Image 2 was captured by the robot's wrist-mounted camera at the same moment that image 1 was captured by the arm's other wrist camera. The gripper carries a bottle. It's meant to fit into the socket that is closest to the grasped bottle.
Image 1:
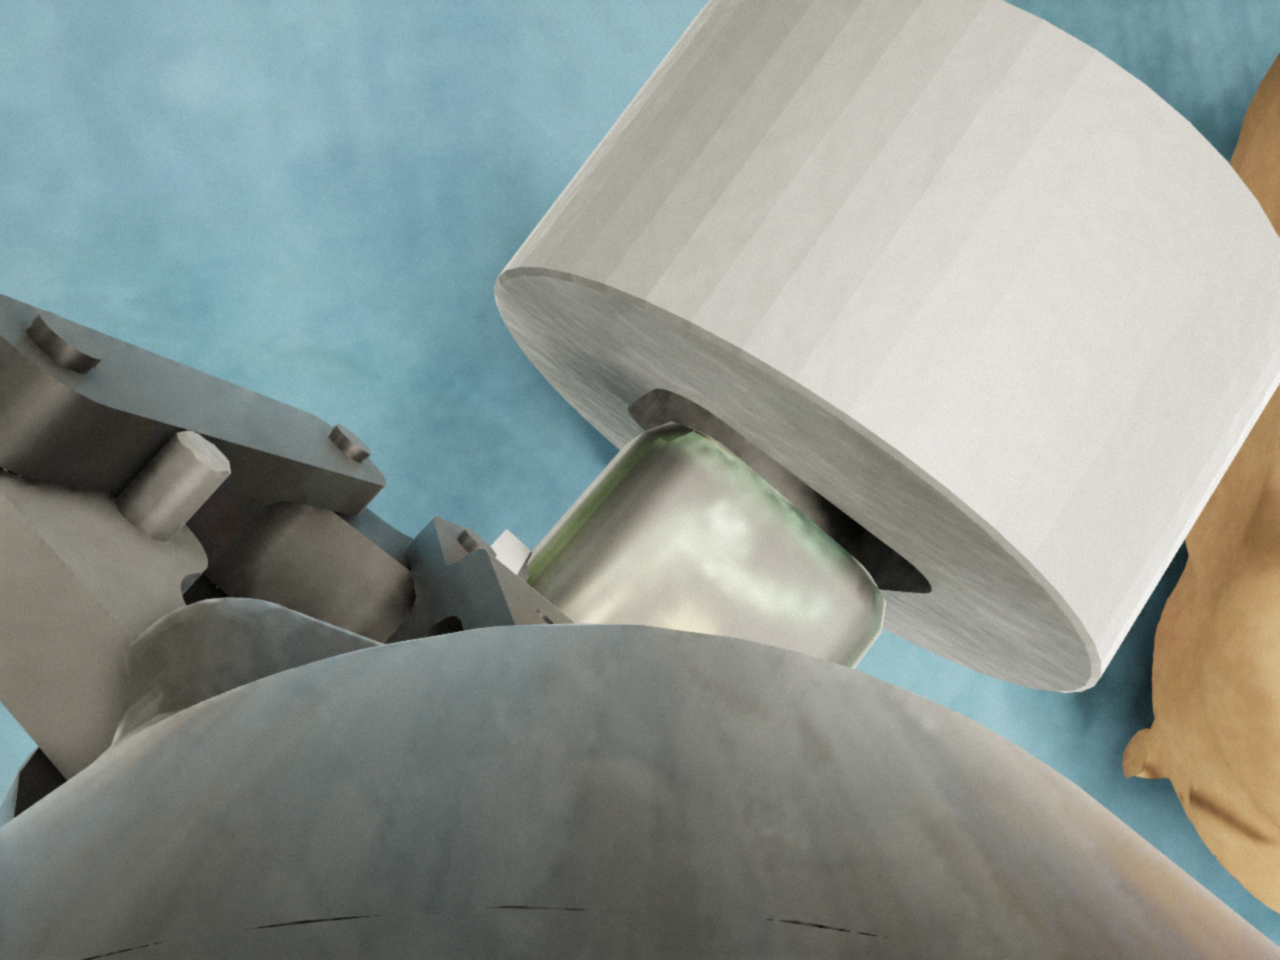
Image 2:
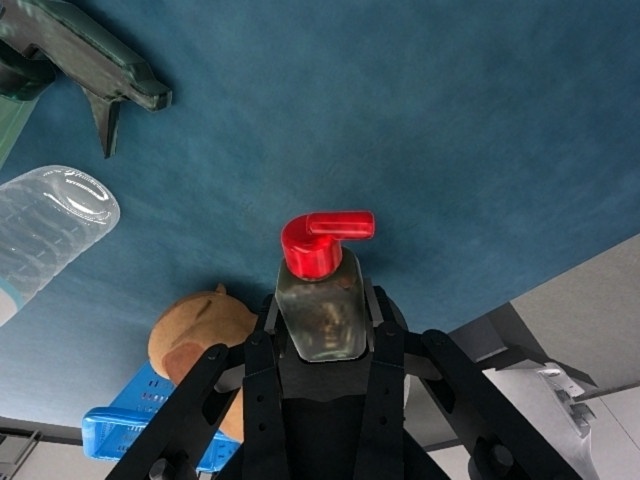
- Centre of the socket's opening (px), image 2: [332, 335]
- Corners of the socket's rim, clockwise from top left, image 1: [618, 411], [668, 379], [955, 596], [853, 587]
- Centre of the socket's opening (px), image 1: [772, 496]
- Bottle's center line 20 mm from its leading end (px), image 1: [685, 612]
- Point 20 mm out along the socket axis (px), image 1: [701, 600]
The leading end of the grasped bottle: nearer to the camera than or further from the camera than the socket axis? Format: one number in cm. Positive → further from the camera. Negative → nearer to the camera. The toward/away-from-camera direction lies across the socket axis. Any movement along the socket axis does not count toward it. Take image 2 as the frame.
-0.37
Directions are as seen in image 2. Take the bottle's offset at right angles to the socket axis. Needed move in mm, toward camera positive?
-3.7 mm
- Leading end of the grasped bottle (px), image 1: [766, 511]
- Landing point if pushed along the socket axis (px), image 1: [778, 493]
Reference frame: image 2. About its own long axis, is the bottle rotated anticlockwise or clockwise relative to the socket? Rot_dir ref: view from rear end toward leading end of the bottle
Anticlockwise
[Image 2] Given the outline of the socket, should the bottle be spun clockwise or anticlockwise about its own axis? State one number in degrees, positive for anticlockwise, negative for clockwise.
-2
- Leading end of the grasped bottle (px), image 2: [331, 338]
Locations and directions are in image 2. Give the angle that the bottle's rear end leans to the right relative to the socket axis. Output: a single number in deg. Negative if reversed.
4
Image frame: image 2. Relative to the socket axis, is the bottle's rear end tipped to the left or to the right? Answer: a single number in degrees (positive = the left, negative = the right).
-4
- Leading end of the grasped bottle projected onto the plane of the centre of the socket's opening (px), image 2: [332, 340]
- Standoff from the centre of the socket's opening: 0.34 cm
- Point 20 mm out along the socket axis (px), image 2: [326, 320]
